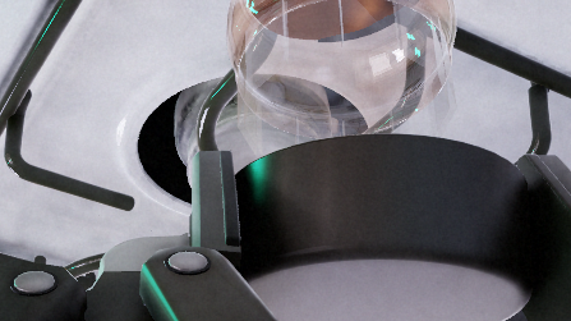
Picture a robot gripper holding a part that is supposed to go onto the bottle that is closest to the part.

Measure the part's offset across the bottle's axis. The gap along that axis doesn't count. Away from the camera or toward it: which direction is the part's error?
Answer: Toward the camera.
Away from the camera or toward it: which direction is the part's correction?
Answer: Away from the camera.
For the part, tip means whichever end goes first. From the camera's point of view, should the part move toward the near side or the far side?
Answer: Toward the far side.
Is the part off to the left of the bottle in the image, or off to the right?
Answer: It's off to the right.
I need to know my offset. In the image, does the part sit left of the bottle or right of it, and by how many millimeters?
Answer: Right of it, 3.7 mm
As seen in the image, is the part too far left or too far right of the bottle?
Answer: Too far right
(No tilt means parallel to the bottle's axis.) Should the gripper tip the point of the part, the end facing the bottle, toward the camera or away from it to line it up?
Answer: Away from it
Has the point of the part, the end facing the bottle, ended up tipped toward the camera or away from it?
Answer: Toward the camera
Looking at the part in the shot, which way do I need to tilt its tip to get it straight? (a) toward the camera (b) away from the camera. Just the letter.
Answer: b
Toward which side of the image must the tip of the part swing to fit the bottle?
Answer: Left
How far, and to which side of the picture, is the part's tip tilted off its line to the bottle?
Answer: 4° to the right
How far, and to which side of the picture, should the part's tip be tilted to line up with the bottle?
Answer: 4° to the left
